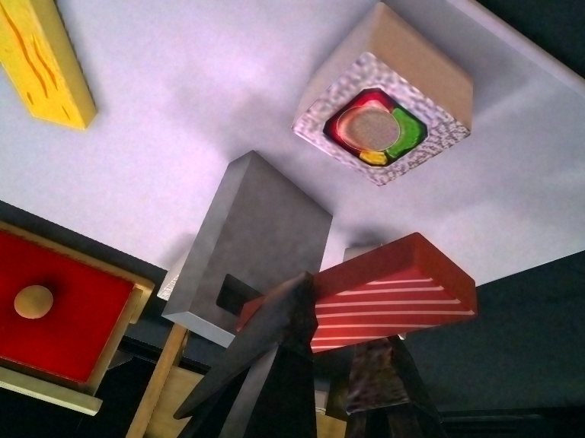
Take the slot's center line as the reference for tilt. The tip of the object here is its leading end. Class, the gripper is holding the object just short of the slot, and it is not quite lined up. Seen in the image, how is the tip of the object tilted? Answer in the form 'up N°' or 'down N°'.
down 8°
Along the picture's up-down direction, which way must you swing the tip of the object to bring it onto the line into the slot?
Upward
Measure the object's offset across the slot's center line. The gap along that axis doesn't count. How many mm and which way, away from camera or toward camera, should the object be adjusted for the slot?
2.9 mm toward the camera.
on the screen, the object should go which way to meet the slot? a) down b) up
b
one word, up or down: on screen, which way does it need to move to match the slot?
up
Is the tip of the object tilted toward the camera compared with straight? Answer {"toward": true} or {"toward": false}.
{"toward": false}
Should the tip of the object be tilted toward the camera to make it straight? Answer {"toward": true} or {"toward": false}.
{"toward": true}
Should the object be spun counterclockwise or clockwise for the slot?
Counterclockwise
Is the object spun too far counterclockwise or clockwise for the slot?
Clockwise
